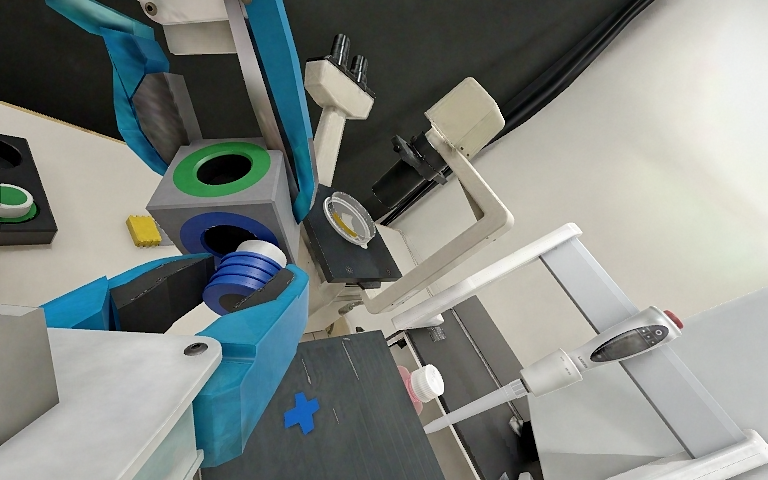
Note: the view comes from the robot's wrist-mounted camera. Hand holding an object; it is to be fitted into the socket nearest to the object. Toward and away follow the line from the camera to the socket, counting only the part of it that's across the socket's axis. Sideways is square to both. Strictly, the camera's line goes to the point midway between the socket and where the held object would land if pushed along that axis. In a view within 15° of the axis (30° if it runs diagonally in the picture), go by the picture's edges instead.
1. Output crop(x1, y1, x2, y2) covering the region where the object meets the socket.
crop(150, 160, 360, 370)
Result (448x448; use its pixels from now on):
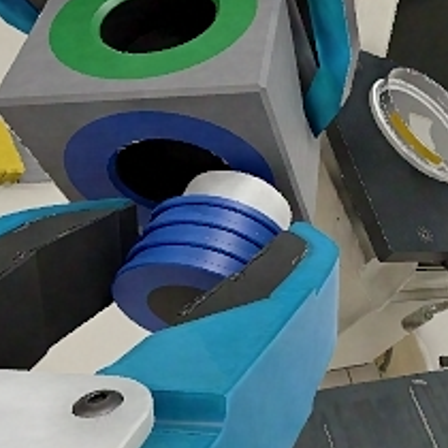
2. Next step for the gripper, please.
Swing the object's rear end 11 degrees to the right, pivoting on its leading end. Shift the object 19.9 mm to the left and 1.6 mm nearer to the camera. Then slide it straight in.
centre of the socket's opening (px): [174, 179]
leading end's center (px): [240, 204]
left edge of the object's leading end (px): [187, 187]
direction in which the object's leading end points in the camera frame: [0.04, -0.70, 0.71]
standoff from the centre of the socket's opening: 4.1 mm
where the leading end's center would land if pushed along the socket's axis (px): [242, 194]
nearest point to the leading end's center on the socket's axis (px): [171, 189]
